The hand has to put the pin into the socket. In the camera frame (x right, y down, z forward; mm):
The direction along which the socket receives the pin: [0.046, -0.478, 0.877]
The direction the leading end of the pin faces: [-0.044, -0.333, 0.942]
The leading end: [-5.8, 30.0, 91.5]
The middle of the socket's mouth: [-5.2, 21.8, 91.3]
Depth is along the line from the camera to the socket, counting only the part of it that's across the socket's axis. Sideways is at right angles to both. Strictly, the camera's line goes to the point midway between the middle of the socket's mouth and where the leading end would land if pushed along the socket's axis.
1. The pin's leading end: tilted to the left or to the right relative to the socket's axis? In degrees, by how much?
Left, 4°
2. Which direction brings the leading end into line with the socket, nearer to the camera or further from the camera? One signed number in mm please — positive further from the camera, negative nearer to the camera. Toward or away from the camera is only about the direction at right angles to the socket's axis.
-7.2
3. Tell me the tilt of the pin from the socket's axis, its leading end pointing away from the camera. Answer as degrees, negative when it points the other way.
10
